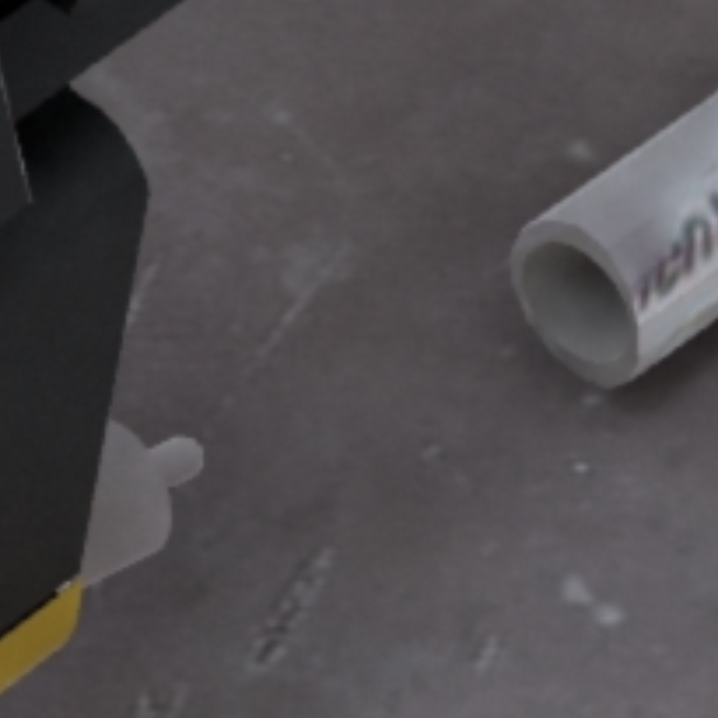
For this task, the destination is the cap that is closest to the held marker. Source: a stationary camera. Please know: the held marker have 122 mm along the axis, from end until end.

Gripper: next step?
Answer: Tilt the held marker's back end 8 degrees toward the bottom of the picture and 10 degrees further from the camera, pivoting on its leading end. Move the held marker 7.3 mm toward the bottom of the picture and 3.4 mm further from the camera. Then slide it straight in.
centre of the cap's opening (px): (576, 301)
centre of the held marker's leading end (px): (198, 450)
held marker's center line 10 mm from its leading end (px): (98, 497)
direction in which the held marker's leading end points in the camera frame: [0.68, -0.36, 0.64]
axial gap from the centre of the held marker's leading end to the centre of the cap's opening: 35.3 mm
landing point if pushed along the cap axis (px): (538, 213)
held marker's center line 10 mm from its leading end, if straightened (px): (98, 519)
